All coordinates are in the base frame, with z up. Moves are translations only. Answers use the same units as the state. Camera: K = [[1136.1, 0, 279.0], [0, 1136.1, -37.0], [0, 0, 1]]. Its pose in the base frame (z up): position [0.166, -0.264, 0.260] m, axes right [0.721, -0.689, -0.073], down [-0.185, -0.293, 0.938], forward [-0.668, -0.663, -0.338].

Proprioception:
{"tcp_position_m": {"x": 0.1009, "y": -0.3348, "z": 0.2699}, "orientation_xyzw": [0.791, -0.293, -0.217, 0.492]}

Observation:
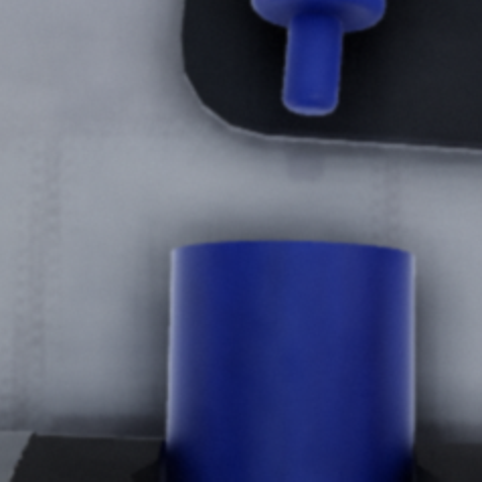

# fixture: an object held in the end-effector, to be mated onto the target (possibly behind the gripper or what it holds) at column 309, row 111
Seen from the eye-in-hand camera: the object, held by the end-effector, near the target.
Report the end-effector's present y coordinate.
-0.3348
